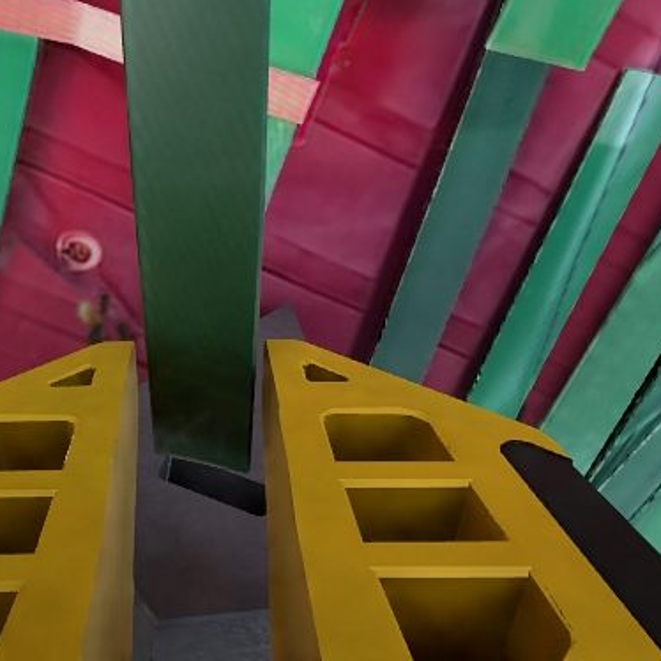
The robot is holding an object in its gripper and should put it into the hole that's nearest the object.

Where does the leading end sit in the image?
(201, 461)
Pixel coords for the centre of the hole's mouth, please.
(215, 483)
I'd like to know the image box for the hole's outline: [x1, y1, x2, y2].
[158, 451, 272, 516]
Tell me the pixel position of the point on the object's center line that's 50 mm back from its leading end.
(183, 149)
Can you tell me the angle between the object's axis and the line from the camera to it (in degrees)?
37°
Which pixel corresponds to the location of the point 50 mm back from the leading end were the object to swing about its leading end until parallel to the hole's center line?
(262, 130)
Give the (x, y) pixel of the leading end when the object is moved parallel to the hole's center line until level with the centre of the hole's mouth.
(180, 575)
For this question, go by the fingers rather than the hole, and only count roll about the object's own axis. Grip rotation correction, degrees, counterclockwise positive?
+20°
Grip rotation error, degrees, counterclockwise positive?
-20°
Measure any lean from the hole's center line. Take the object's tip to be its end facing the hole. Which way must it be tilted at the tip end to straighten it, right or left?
left
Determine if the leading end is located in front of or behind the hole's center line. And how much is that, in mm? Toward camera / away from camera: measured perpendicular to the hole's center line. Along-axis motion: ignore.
in front, 18.7 mm
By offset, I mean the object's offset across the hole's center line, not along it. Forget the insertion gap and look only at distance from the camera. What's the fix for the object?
Move it away from the camera.
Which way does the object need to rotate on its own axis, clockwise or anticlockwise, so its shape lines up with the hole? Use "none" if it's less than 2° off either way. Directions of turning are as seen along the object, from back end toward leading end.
none
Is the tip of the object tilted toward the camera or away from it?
away
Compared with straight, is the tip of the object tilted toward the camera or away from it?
The tip is tilted 8° away from the camera.
